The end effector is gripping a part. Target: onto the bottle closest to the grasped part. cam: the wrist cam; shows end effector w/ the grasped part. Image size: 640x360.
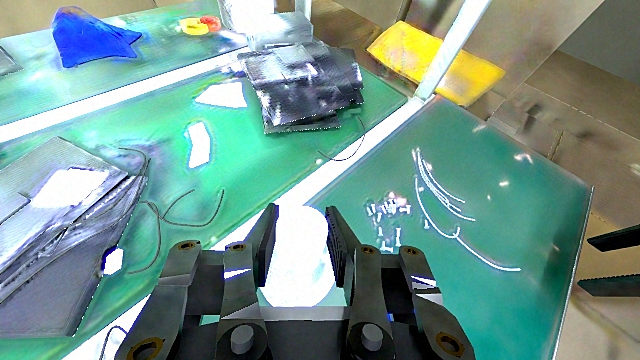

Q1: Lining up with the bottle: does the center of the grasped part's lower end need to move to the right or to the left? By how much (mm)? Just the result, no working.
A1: 2.1 mm right

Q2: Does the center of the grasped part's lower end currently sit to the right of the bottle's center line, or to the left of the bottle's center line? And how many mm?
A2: 2.1 mm left
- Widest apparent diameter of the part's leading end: 50 px
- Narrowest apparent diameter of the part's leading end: 45 px
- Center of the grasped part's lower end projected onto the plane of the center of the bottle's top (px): [299, 247]
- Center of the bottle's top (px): [302, 247]
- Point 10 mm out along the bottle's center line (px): [303, 244]
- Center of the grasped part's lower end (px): [301, 238]

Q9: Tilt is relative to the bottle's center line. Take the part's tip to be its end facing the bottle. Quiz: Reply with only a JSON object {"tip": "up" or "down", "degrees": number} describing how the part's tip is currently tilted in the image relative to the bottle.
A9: {"tip": "down", "degrees": 13}

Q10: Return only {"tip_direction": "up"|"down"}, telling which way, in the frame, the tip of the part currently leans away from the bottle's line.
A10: {"tip_direction": "down"}
